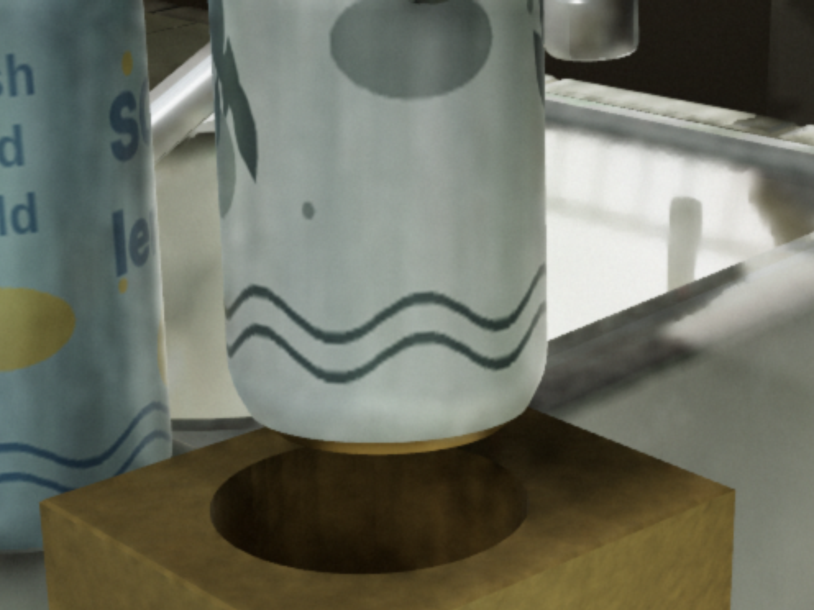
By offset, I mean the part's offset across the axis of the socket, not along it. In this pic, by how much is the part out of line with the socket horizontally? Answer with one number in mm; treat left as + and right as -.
-3.5 mm

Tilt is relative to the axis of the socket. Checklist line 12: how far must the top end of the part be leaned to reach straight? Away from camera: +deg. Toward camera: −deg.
-6°

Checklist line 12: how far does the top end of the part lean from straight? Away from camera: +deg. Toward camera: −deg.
6°

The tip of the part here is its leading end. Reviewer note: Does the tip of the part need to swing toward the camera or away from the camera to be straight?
The tip needs to swing 6° away from the camera.

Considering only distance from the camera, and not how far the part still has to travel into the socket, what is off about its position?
It is too far from the camera

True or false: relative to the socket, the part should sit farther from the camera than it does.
False

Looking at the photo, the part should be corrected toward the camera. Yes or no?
Yes
